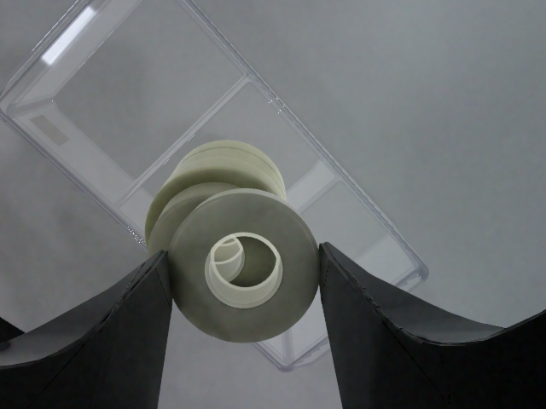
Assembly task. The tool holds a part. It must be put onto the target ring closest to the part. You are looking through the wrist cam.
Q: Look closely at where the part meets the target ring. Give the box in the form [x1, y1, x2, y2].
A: [40, 90, 350, 400]
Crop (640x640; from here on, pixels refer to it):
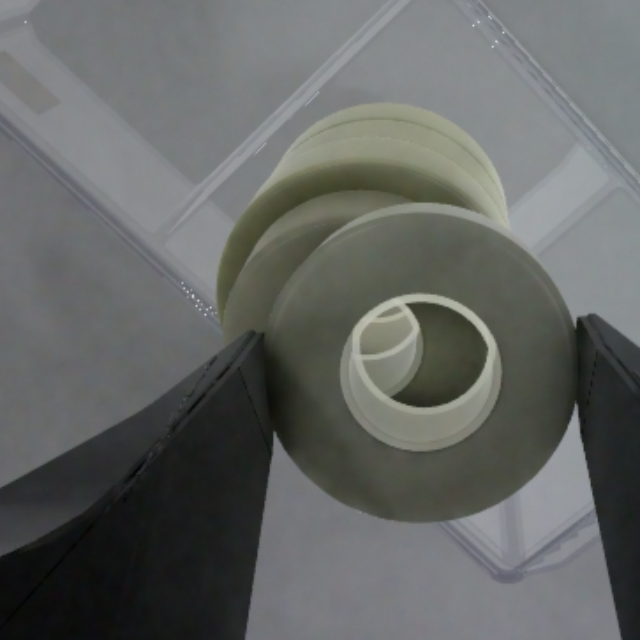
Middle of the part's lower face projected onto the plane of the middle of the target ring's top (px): (426, 318)
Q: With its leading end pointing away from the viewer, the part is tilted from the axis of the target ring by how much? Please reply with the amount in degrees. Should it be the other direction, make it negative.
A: 12
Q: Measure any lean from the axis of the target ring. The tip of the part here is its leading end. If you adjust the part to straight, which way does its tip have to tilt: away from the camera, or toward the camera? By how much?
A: Toward the camera, 12 degrees
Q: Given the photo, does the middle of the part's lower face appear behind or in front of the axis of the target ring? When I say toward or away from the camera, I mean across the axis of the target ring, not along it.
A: In front
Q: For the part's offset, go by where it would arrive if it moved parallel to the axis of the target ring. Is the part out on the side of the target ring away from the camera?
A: No
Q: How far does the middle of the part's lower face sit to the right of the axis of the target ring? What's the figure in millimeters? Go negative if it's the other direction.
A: 11.6
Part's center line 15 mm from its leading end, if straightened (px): (421, 388)
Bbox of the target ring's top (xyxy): [221, 220, 488, 460]
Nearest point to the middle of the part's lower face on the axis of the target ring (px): (349, 373)
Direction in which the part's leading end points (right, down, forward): [-0.03, -0.13, 0.99]
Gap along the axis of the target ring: 10.5 mm
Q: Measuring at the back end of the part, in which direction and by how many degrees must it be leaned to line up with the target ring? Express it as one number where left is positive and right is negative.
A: -2°
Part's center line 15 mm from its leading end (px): (421, 368)
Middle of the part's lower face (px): (424, 344)
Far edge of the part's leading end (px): (402, 480)
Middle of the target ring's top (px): (355, 345)
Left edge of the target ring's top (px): (220, 327)
